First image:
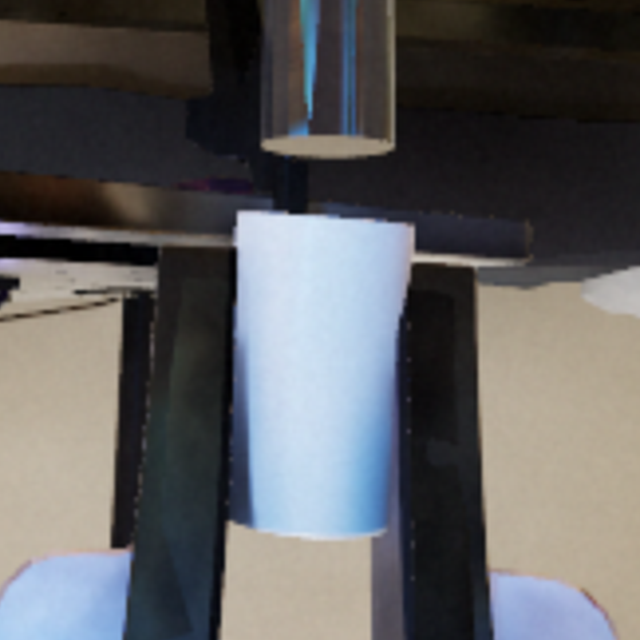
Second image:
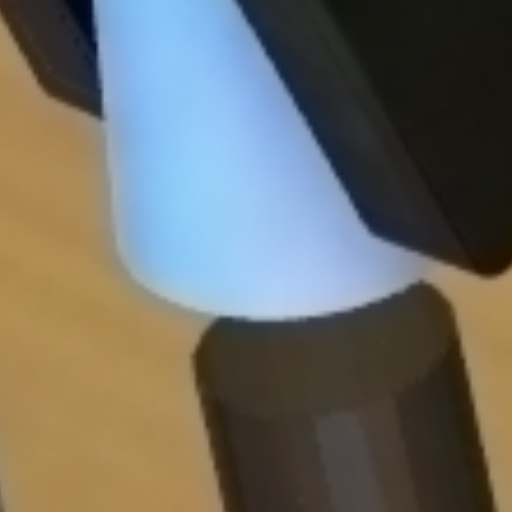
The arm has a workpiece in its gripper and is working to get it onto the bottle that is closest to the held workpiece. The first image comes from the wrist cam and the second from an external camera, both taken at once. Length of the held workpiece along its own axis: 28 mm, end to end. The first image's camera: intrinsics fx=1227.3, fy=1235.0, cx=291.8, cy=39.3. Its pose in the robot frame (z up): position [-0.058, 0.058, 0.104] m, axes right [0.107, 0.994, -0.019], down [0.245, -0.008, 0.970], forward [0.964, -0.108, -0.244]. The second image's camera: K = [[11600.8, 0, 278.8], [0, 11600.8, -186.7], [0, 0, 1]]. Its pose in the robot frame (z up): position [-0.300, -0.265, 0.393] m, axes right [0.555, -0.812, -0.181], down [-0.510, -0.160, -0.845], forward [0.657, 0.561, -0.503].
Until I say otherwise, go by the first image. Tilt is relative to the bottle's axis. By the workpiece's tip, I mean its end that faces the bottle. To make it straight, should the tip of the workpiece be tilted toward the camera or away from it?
The tip should be tilted 4° away from the camera.

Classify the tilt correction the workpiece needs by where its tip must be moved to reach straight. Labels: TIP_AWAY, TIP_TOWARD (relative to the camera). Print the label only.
TIP_AWAY
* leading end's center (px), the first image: [326, 219]
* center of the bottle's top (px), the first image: [327, 147]
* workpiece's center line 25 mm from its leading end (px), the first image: [306, 490]
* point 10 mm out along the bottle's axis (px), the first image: [326, 250]
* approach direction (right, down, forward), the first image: [0.02, -0.97, 0.24]
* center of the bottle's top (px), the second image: [323, 341]
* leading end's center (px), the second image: [292, 227]
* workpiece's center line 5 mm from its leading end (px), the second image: [283, 139]
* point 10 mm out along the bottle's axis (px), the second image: [286, 171]
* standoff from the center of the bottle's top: 7.1 mm
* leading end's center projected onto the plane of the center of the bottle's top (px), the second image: [318, 346]
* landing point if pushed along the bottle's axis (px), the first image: [327, 146]

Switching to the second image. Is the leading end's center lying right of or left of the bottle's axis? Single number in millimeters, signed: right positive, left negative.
-0.3

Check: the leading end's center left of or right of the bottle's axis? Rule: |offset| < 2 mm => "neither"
neither

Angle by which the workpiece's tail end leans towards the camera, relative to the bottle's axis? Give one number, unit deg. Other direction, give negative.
-1
